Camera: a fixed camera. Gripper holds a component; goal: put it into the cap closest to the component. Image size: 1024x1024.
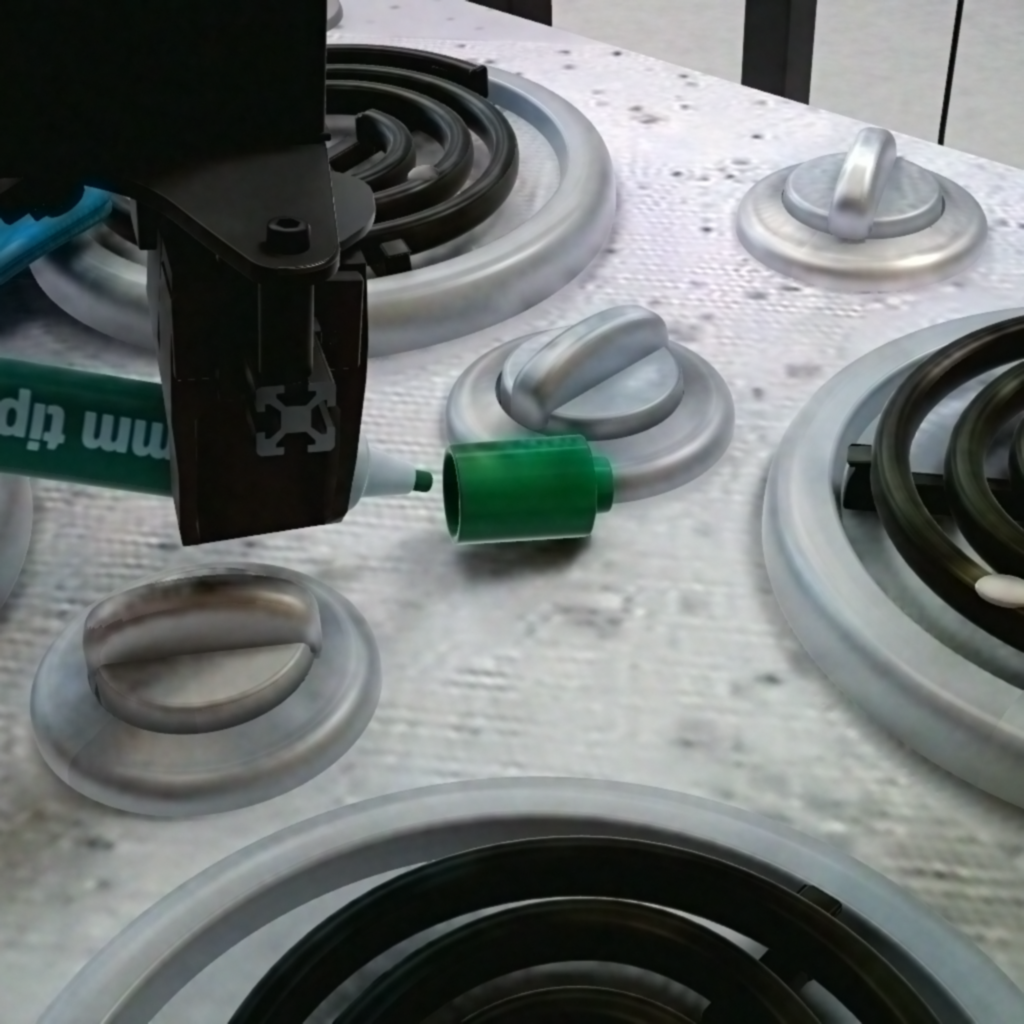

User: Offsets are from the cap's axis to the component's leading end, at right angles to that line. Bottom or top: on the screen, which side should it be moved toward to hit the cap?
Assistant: bottom
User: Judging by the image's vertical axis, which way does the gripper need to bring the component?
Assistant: Down
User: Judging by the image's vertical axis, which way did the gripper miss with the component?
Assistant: Up
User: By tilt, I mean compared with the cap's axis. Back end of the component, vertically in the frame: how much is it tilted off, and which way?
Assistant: 12°, up
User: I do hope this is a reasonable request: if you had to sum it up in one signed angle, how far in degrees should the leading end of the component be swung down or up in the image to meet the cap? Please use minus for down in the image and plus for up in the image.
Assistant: +12°
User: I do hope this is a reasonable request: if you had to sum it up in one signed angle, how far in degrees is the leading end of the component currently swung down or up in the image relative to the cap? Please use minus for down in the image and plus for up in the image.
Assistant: -12°
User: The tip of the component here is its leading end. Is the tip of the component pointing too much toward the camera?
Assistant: No
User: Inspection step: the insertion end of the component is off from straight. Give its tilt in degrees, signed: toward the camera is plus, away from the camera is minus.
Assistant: -13°
